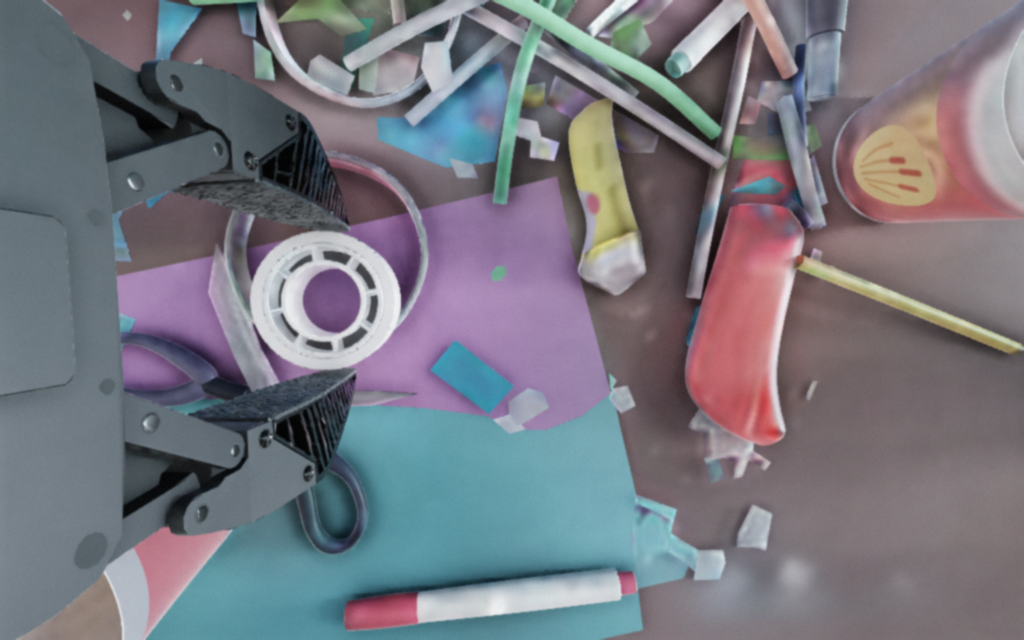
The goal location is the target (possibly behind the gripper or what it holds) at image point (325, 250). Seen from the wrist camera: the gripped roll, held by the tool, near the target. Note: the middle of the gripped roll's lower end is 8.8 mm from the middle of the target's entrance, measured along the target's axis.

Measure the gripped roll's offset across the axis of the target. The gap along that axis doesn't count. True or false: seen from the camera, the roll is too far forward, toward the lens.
True
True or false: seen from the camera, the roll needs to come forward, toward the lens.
False
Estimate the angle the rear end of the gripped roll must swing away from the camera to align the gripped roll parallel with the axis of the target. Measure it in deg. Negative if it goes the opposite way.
5
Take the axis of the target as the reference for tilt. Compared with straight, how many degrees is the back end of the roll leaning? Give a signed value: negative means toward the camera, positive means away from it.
-5°
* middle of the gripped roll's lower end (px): [336, 300]
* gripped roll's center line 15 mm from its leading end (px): [327, 300]
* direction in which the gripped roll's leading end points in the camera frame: [-0.13, -0.04, 0.99]
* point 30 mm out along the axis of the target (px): [296, 242]
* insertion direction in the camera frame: [-0.03, -0.04, 1.00]
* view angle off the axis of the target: 20°
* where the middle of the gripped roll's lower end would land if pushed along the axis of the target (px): [343, 300]
